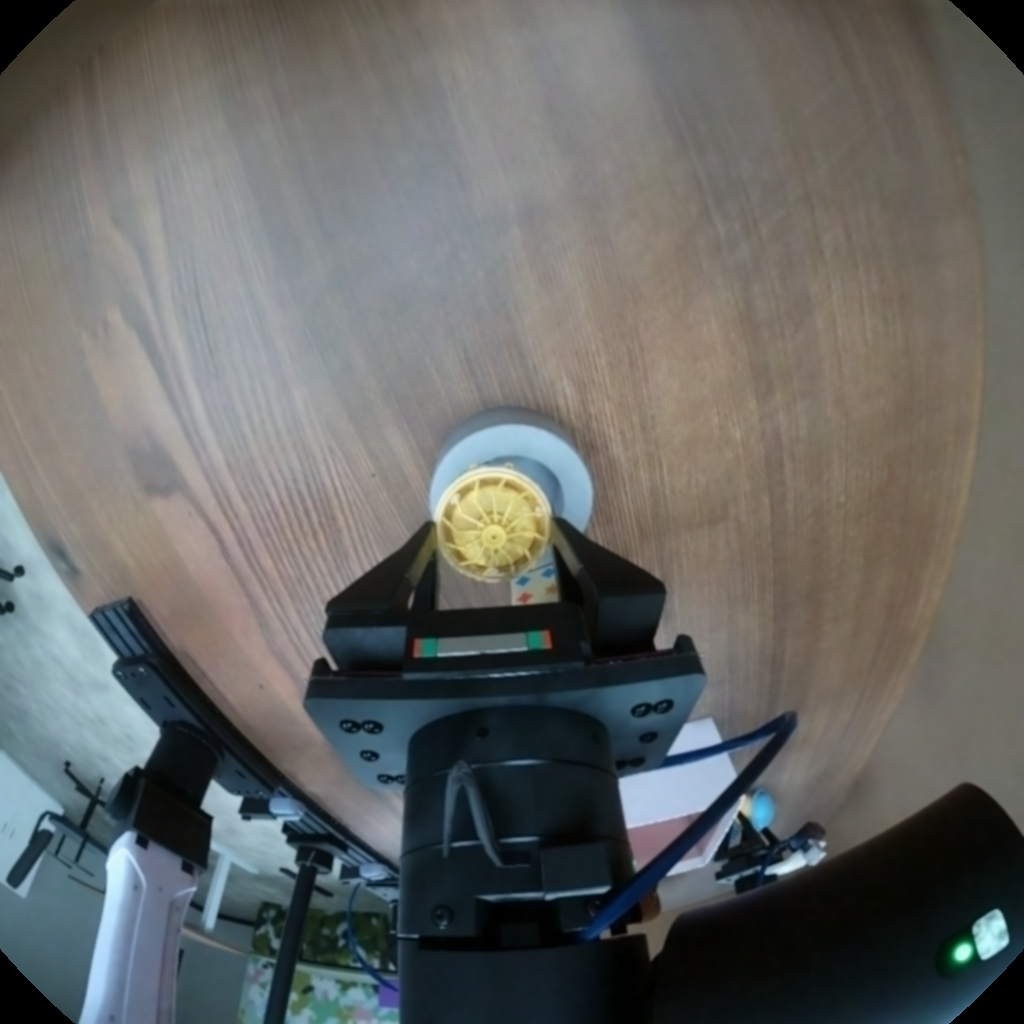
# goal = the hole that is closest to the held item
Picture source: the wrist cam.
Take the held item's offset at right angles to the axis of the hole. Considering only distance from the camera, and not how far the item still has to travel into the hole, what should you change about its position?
Move it farther from the camera
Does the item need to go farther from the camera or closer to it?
Farther from the camera, by 1.2 mm.
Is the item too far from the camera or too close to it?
Too close to the camera, by 1.2 mm.
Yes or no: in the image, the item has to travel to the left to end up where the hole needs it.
No
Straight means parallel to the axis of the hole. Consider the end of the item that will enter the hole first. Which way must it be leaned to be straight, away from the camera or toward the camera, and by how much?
Toward the camera, 12°
